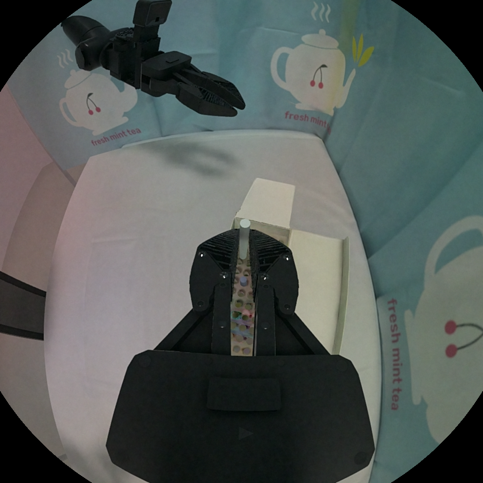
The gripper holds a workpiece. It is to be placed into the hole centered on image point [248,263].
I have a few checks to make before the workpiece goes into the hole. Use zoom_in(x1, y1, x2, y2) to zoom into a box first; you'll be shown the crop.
zoom_in(200, 210, 300, 310)
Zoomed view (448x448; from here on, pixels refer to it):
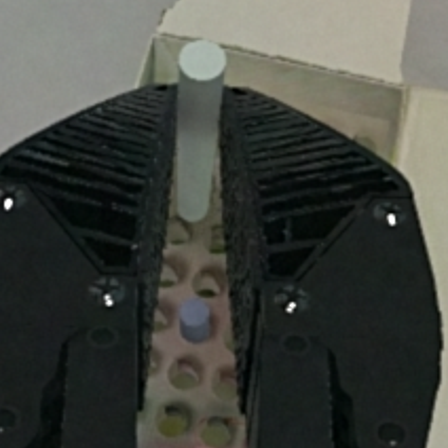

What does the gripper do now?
Shift the workpiece 7.0 mm right and 3.6 mm away from the camera. Then slide it straight in.

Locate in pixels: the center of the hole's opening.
[217, 240]

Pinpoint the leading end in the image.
[192, 207]

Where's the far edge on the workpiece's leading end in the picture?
[192, 193]

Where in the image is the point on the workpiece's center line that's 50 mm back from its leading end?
[198, 113]

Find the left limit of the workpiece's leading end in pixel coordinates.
[176, 207]

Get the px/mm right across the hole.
3.4

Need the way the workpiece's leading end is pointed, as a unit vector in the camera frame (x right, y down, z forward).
[-0.02, 0.45, 0.89]

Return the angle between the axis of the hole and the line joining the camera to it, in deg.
20°

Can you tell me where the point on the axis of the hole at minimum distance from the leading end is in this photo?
[220, 195]

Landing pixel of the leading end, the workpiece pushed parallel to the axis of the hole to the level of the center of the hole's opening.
[193, 251]
